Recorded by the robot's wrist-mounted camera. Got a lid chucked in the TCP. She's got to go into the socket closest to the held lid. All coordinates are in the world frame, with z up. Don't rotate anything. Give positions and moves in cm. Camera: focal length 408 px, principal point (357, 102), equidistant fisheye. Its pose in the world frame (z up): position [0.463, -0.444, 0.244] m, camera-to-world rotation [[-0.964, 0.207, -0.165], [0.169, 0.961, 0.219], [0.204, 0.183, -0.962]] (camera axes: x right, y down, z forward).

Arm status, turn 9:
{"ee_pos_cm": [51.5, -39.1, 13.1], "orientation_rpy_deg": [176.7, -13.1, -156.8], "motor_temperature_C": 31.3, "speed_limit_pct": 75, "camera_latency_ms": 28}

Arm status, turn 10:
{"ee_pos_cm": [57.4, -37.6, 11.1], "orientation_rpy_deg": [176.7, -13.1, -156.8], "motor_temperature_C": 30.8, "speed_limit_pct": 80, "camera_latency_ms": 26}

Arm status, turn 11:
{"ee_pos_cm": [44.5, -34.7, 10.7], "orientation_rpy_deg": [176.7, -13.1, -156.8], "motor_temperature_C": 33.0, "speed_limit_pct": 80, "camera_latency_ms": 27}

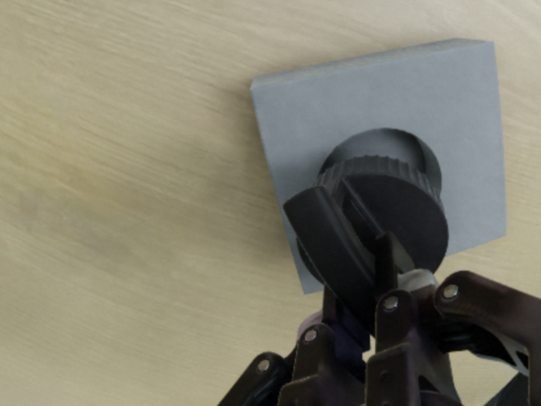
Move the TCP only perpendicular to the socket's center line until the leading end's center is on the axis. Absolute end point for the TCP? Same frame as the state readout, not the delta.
[43.4, -35.0, 10.7]
